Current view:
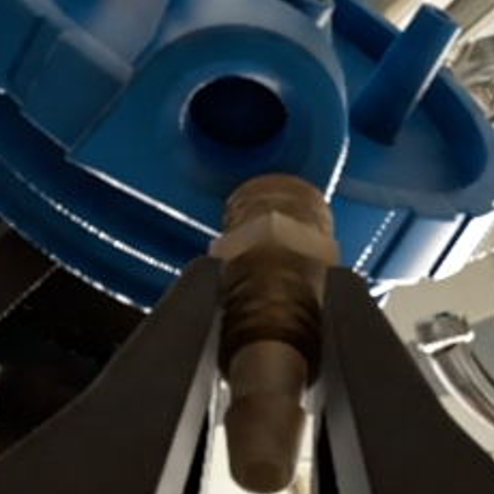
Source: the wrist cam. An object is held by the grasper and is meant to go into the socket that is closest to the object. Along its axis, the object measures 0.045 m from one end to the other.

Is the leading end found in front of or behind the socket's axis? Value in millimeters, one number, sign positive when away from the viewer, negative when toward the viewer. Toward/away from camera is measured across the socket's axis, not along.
9
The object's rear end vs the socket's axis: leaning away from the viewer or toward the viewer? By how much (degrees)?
away, 4°
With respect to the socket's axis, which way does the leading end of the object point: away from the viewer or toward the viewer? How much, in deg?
toward, 4°
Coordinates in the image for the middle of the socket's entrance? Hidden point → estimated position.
(234, 133)
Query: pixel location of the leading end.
(278, 217)
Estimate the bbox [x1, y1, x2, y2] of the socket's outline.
[165, 68, 304, 194]
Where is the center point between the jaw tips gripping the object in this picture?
(272, 303)
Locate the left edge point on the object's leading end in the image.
(224, 212)
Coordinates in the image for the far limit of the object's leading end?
(273, 261)
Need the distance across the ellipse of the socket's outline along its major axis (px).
139 px
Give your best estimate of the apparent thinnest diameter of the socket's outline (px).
126 px
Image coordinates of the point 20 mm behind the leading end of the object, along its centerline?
(272, 315)
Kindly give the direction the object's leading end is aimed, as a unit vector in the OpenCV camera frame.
[0.03, -0.35, 0.93]
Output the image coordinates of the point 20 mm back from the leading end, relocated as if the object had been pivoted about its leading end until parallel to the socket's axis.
(273, 305)
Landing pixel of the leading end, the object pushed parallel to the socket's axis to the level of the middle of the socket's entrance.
(278, 204)
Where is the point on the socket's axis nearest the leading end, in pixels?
(232, 145)
